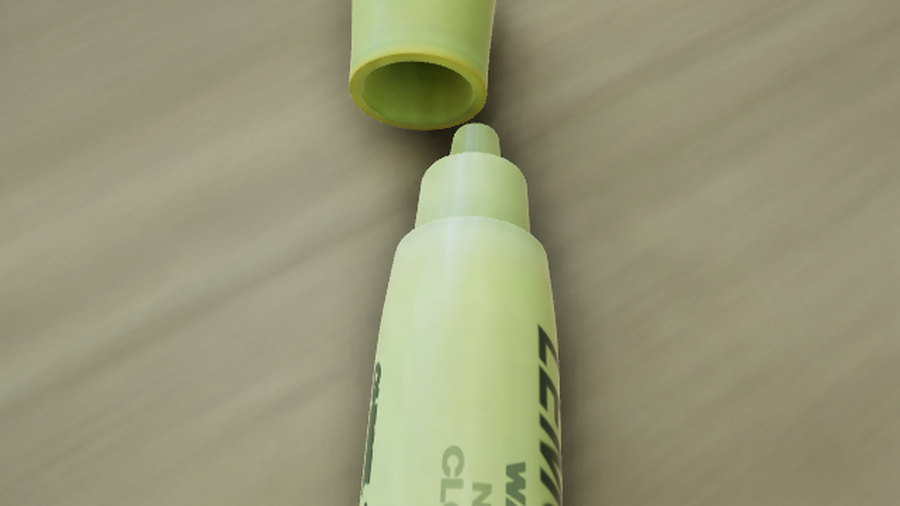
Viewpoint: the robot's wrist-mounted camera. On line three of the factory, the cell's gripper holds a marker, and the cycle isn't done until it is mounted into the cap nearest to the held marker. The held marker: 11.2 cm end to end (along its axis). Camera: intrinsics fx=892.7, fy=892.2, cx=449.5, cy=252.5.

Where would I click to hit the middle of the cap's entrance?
(417, 94)

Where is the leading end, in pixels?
(476, 125)

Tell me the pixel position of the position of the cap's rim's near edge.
(417, 61)

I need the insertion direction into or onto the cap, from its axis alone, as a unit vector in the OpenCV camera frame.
[0.04, -0.92, 0.40]

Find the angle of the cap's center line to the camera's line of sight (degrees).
57 degrees

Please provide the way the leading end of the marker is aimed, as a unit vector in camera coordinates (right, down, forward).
[0.05, -0.82, 0.57]

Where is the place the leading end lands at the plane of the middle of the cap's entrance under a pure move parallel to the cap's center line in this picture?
(476, 115)

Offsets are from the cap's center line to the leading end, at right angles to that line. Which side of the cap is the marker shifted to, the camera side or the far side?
The far side, 4 mm.

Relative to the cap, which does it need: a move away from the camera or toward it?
toward

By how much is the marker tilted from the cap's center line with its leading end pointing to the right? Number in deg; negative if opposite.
1

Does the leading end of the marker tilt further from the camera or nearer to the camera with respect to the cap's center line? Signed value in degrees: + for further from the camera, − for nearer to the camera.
11

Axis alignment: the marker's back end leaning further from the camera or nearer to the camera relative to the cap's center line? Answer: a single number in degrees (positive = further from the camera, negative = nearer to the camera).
-11

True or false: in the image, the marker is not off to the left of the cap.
True

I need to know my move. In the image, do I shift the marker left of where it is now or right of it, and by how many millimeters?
Left of it, 7 mm
